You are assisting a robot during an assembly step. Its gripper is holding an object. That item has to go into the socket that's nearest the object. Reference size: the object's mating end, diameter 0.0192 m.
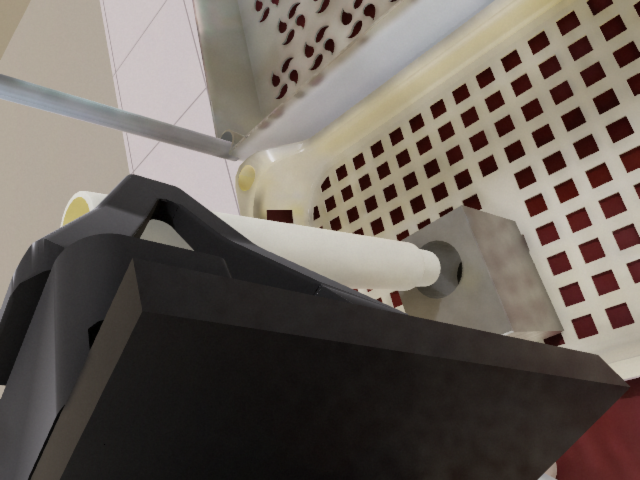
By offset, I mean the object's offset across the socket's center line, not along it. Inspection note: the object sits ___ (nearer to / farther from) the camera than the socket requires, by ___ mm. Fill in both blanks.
Nearer to, 2.5 mm
